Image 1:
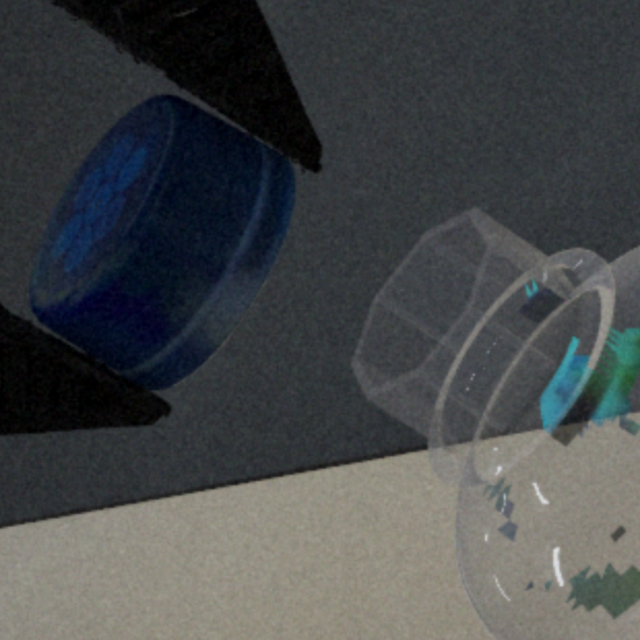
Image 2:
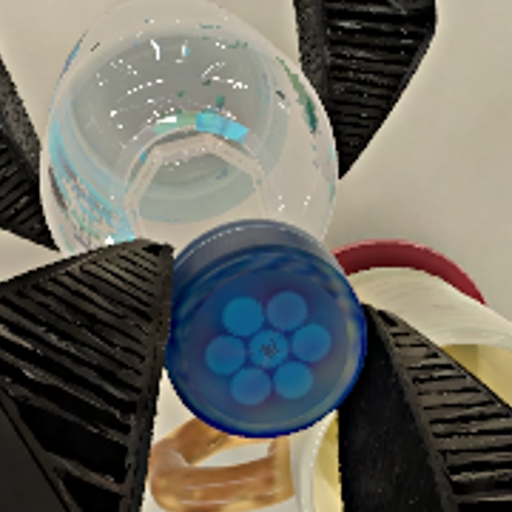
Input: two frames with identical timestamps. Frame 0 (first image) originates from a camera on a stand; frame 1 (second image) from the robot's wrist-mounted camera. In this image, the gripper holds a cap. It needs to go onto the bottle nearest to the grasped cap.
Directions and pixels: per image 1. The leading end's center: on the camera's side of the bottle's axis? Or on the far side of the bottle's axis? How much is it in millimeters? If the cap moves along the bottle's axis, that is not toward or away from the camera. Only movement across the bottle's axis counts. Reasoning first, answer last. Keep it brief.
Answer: Image 1: leading end at [217, 273], bottle at [421, 302]
Image 2: leading end at [253, 313], bottle at [202, 217]
Let g be the gap along the axis, d the offset away from image 1's camera, and s the offset downward in image 1
s ≈ 10.2 mm
In image 1 it looks 21.5 mm out along the axis: 0.92 g + 0.4 d - 0.01 s = 21.5
In image 2 it looks 16.5 mm out along the axis: 0.21 g + 0.82 d + 0.53 s = 16.5
Solving: g = 19.8 mm, d = 8.5 mm
=> 8.5 mm to the far side

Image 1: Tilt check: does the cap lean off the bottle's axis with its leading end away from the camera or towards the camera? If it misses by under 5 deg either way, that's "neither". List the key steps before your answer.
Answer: If it were straight, the cap would be seen about 69° from end-on
It's seen about 70° from end-on
Its rear end leans 70 - 69 = 1° away from the camera, so its leading end points towards the camera
=> neither
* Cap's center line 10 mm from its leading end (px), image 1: [146, 231]
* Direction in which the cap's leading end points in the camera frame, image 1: [0.77, 0.49, 0.42]
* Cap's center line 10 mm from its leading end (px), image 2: [262, 334]
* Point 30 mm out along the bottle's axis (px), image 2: [213, 260]
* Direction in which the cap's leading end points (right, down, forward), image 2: [-0.23, -0.33, 0.92]
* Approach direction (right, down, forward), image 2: [-0.20, -0.30, 0.93]
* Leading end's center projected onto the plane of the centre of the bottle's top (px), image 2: [242, 280]
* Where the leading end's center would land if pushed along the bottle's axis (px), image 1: [349, 359]
